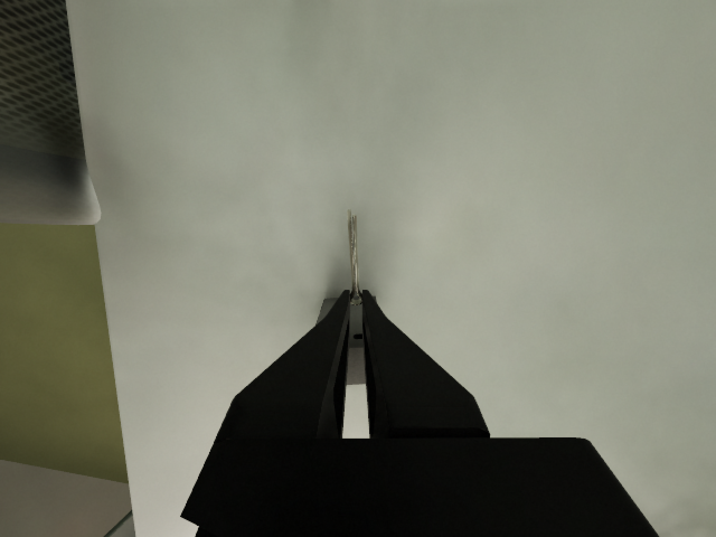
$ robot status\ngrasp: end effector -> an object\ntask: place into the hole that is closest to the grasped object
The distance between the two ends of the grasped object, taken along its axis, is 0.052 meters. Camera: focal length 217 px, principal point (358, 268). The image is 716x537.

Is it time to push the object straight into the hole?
Not yet. Swing the object's rear end 14° away from the camera, pivoting on its leading end. Shift the object 1.8 mm right and 1.7 mm toward the camera. Then guide it straight in.
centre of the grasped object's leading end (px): (356, 304)
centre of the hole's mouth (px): (361, 336)
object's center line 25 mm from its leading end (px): (354, 265)
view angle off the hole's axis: 55°
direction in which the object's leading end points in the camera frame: [0.03, 0.85, 0.53]
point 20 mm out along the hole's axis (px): (359, 304)
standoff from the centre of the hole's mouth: 19.4 mm
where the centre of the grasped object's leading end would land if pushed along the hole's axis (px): (358, 334)
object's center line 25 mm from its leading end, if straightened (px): (353, 260)
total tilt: 14°
